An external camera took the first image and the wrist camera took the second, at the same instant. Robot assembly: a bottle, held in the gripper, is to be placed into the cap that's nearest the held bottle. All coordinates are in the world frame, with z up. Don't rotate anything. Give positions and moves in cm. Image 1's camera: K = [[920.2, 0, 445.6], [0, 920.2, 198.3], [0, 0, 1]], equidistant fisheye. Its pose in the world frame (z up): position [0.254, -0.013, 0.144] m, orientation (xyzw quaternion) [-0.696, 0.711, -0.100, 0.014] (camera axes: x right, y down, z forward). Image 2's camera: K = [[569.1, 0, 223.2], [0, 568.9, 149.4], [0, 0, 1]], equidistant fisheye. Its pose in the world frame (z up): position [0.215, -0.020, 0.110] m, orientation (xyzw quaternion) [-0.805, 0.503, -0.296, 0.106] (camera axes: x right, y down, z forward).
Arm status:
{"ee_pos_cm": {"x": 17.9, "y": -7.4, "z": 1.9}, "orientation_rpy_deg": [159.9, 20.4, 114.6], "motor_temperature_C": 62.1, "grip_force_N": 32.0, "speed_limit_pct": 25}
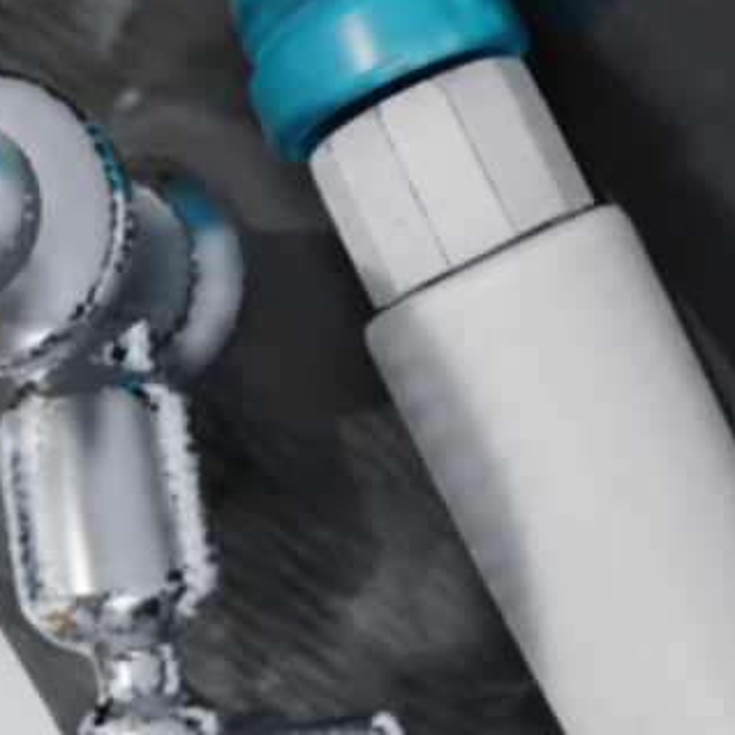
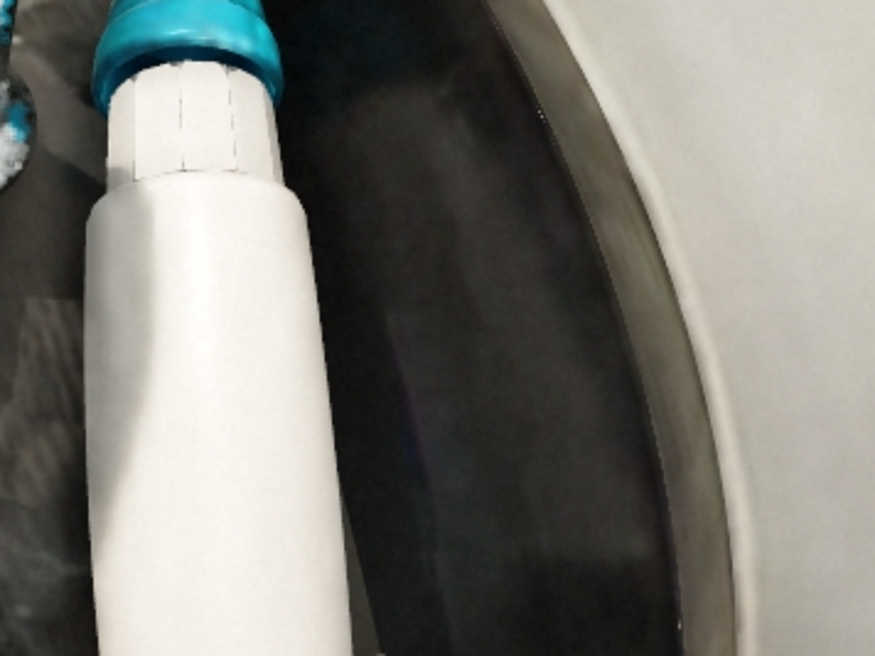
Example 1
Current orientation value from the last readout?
[159.9, 20.4, 114.6]
